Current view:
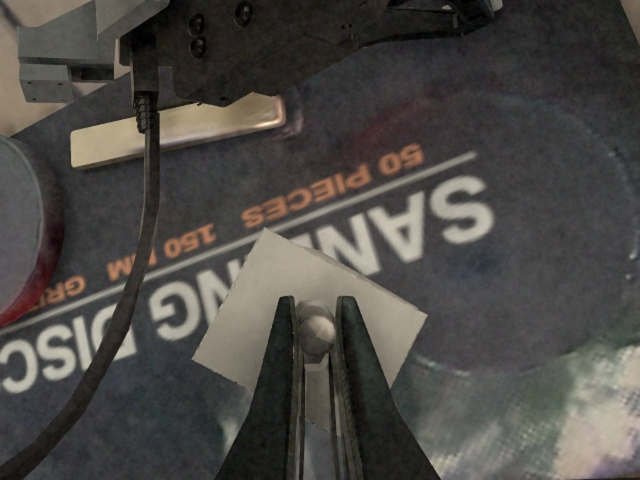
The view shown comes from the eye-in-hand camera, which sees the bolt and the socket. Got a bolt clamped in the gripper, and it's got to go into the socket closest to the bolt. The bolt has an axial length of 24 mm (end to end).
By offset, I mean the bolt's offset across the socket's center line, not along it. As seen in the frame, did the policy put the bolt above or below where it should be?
Above
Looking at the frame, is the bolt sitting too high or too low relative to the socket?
Too high
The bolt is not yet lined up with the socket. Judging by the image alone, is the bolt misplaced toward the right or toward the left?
Toward the right
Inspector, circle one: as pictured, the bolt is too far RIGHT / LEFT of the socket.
Right
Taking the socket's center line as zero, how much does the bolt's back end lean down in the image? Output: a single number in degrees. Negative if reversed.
5
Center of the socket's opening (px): (305, 342)
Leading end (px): (311, 319)
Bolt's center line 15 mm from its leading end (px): (314, 329)
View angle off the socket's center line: 6°
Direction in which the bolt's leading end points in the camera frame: [-0.07, -0.03, 1.00]
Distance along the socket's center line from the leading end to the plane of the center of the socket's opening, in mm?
Hard to tell from nearly end-on: roughly 0 to 17 mm. A side view would settle it.
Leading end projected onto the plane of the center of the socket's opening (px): (310, 317)
